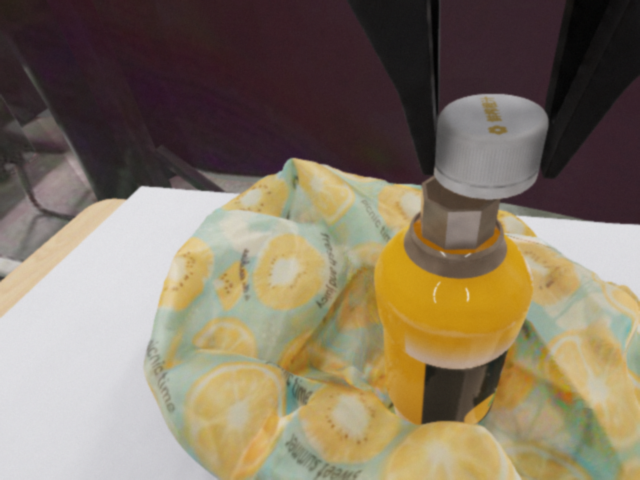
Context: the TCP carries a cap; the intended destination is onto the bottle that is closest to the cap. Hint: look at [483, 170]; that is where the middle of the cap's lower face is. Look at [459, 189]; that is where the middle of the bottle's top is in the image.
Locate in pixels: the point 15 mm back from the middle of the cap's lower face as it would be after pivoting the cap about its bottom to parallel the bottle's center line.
[489, 126]

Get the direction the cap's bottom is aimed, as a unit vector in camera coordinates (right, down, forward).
[0.13, 0.74, 0.66]

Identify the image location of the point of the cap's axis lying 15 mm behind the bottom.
[490, 127]

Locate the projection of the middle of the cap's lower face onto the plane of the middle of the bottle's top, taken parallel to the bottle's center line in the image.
[480, 189]

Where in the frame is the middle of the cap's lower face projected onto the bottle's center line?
[461, 171]

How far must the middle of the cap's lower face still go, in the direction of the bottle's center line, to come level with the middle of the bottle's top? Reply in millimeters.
7 mm

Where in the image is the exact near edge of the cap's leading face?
[480, 199]
